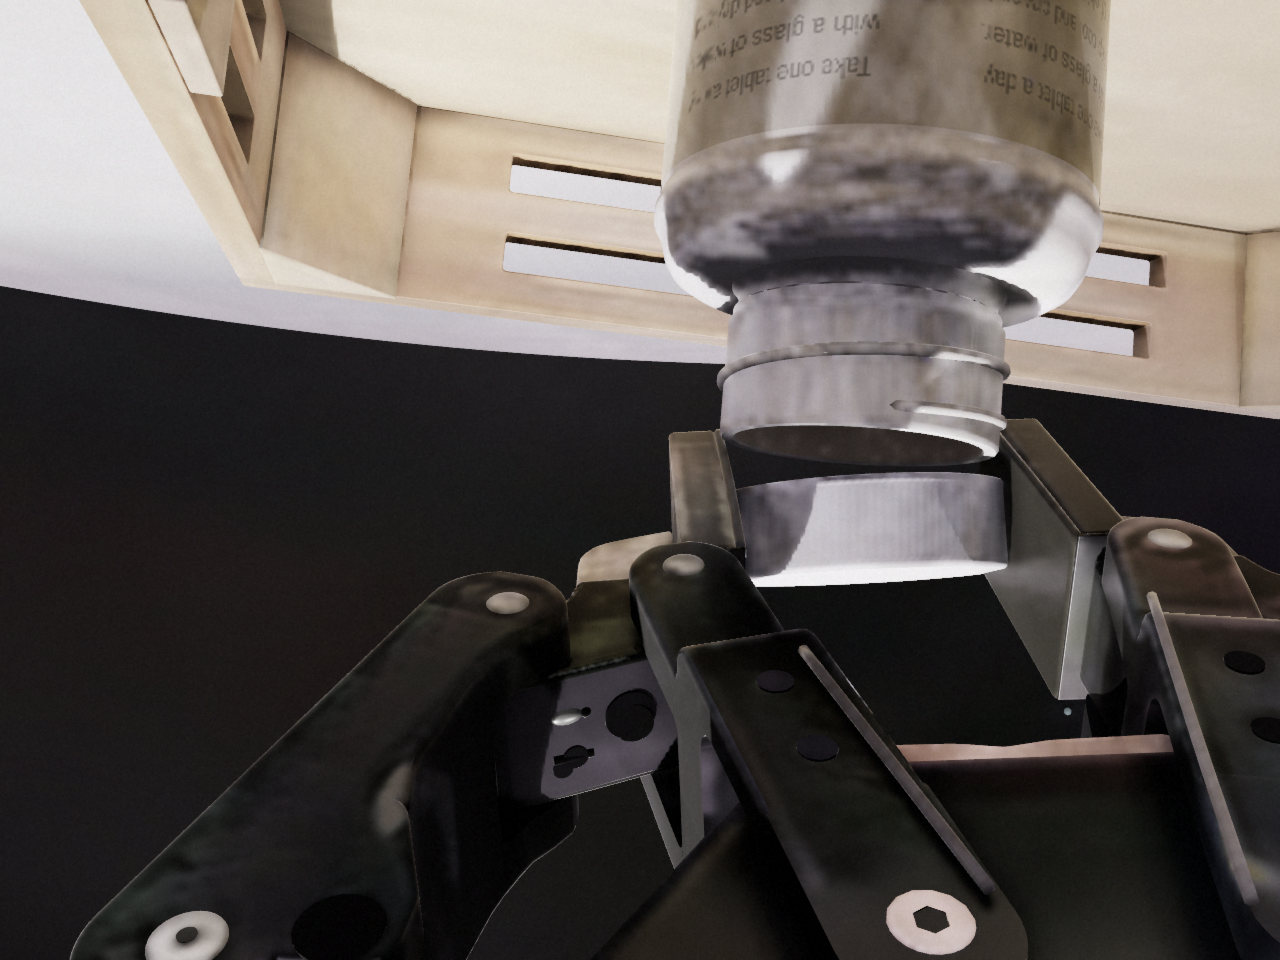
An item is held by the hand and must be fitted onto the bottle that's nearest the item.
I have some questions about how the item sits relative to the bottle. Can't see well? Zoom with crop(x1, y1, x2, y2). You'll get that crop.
crop(580, 230, 1060, 710)
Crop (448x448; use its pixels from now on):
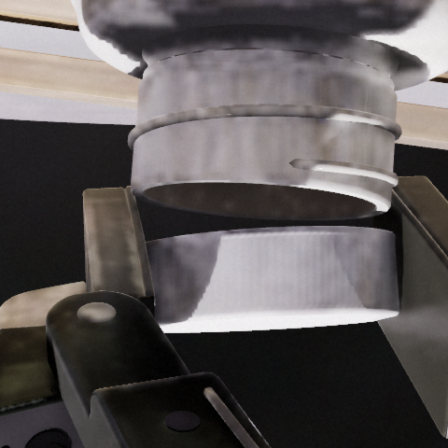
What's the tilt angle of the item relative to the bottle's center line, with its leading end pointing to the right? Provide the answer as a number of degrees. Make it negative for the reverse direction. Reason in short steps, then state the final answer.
Leading end at x=255, y=245
10 mm back along its center line: x=260, y=314
If it were straight, that would be at x=250, y=314
The difference has a component of 9.3 px to the right
At about 6.99 px/mm, that's 9.3 / 6.99 = 1.3 mm
Its back end leans asin(1.3 / 10) = 7° that way, so its leading end points to the left
So: -7
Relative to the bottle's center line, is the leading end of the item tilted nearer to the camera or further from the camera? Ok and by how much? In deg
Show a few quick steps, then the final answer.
If it were straight, the item would be seen about 84° from end-on
It's seen about 83° from end-on
Its back end leans 84 - 83 = 1° nearer to the camera, so its leading end points further from the camera
So: further, 1°
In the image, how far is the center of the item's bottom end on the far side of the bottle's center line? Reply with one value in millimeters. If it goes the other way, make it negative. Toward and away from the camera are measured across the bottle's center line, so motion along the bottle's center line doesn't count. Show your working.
Leading end at x=255, y=245, bottle at x=257, y=202
Gap along the axis ≈ 4.6 mm
Pushed straight on, it lands at x=257, y=215
Its miss has a component of 12.7 px further from the camera
Scale that way ≈ 0.99 px/mm
Offset = 12.7 / 0.99 = 12.8 mm
So: 12.8
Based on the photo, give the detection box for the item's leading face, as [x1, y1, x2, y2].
[119, 225, 397, 262]
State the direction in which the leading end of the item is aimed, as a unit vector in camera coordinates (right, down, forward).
[-0.04, -0.99, 0.14]
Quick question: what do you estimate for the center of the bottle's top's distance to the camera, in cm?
15.9 cm
